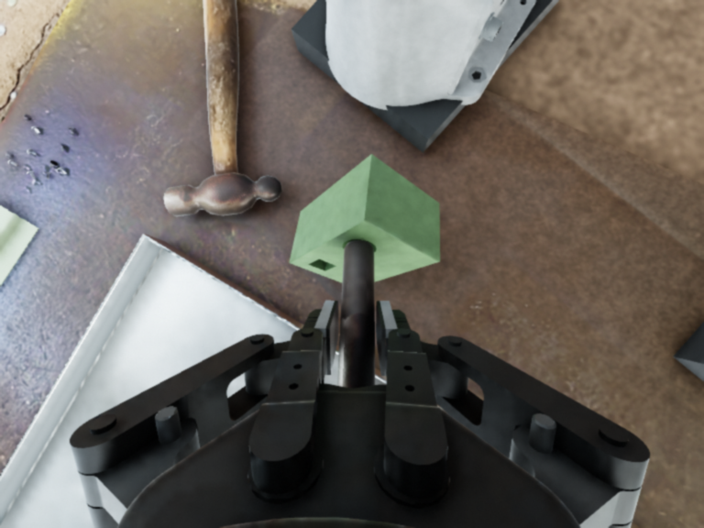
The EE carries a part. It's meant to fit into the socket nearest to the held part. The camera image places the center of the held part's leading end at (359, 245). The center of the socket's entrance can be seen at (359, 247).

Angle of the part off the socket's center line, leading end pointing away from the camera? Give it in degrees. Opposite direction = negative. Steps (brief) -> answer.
If it were straight, the part would be seen about 62° from end-on
It's seen about 63° from end-on
Its tail end leans 63 - 62 = 1° farther from the camera, so its leading end points closer to the camera
So: -1

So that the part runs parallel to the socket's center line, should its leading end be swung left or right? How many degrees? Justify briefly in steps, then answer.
Leading end at (359, 245)
50 mm back along its center line: (357, 330)
If it were straight, that would be at (349, 329)
The difference has a component of 7.8 px right
At about 1.9 px/mm, that's 7.8 / 1.9 = 4.1 mm
Its tail end leans asin(4.1 / 50) = 5° that way, so its leading end points left
So: Right, 5 deg

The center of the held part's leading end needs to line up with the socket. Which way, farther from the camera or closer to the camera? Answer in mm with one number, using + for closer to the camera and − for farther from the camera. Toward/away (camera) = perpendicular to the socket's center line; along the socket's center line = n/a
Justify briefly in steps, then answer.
Leading end at (359, 245), socket at (359, 247)
Gap along the axis ≈ 0.9 mm
Pushed straight in, it lands at (359, 244)
Its miss has a component of 3.2 px closer to the camera
Scale that way ≈ 0.77 px/mm
Offset = 3.2 / 0.77 = 4.2 mm
So: -4.2
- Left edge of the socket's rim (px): (342, 245)
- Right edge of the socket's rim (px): (376, 249)
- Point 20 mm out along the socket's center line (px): (355, 278)
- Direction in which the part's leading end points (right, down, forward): [0.03, -0.92, 0.40]
